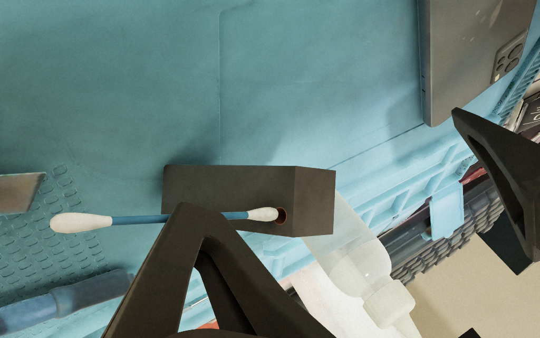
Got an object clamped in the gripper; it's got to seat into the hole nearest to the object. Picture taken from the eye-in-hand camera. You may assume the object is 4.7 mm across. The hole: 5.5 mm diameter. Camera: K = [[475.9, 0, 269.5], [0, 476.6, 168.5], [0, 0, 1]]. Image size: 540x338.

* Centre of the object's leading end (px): (276, 213)
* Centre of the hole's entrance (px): (279, 215)
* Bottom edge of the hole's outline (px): (279, 224)
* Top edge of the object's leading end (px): (276, 207)
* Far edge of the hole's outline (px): (273, 216)
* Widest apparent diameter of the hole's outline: 16 px
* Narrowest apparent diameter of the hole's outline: 13 px
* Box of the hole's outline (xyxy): [273, 207, 286, 223]
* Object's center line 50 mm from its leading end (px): (150, 219)
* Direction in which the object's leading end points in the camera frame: [0.68, 0.04, 0.73]
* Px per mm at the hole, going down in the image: 2.9
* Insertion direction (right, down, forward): [0.63, 0.06, 0.78]
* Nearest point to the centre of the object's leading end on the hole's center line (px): (276, 216)
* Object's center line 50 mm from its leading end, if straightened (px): (158, 215)
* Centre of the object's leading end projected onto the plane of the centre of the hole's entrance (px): (279, 213)

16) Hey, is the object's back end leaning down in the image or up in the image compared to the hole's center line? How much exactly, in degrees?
Down, 1.0°

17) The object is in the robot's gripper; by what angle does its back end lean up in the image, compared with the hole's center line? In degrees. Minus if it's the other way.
-1.0

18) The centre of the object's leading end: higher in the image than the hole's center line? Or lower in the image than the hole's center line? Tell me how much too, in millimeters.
Higher, 1 mm

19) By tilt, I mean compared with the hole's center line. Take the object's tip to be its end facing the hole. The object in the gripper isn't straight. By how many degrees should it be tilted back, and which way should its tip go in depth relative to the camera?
4.5°, tip away from the camera

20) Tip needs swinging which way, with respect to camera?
Away from the camera.
